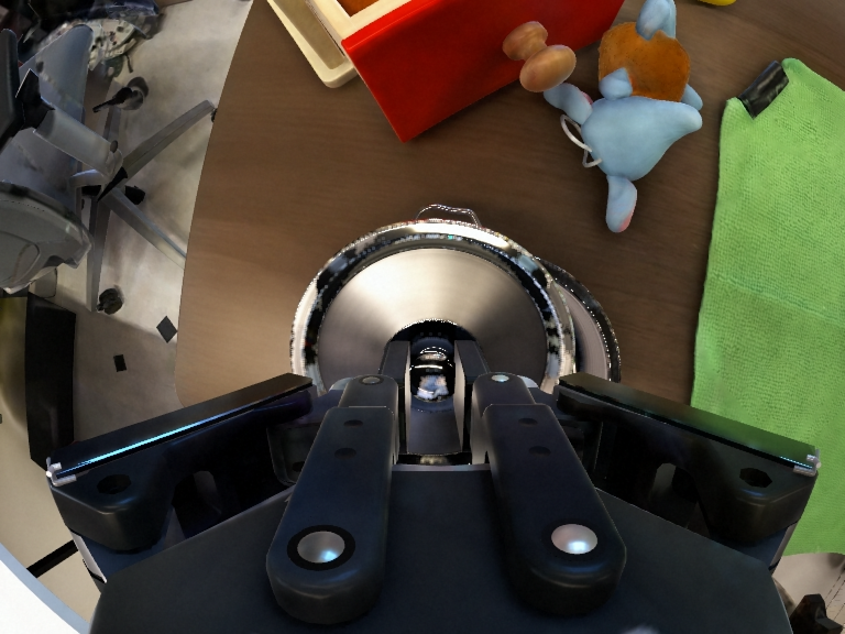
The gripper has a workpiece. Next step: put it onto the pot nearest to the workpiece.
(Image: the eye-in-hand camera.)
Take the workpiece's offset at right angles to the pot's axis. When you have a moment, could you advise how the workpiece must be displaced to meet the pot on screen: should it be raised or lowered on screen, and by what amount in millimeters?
Lowered, 10.3 mm
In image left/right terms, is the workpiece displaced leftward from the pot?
Yes
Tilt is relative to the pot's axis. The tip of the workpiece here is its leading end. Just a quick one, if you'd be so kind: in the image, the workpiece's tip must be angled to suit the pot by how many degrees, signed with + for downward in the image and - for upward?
+16°
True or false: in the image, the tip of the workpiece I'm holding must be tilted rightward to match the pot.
True
